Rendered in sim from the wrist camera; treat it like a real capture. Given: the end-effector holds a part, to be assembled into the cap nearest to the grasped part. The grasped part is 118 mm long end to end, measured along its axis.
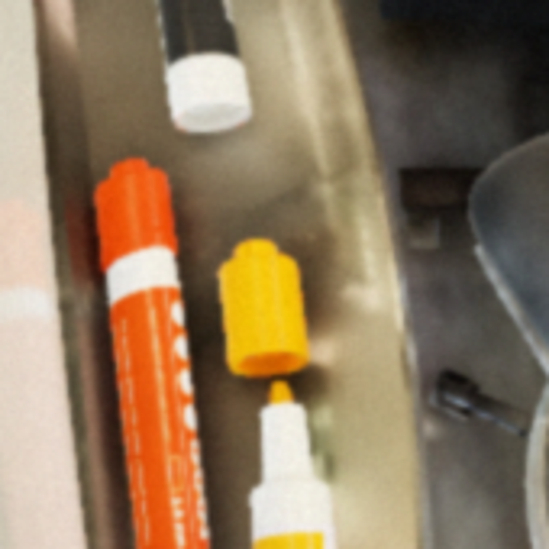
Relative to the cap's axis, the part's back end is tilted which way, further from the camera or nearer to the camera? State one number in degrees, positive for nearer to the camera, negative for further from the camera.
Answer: 5

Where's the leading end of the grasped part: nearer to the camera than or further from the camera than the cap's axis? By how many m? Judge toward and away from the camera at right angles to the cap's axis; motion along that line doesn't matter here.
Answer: Can't tell exactly from this view: probably between 0.0120 m nearer and 0.0020 m nearer. I'd look again from closer, or from another side.

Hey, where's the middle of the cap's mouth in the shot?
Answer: (269, 364)

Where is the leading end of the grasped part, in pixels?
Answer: (279, 382)

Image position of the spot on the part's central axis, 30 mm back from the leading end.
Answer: (294, 512)

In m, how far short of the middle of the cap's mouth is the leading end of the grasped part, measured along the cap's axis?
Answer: 0.0058 m

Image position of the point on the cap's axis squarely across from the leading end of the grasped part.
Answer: (272, 387)

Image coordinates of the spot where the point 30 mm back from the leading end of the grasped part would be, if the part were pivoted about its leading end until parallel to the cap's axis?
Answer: (294, 513)

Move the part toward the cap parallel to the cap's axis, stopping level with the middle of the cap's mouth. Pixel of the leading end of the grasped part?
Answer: (276, 359)
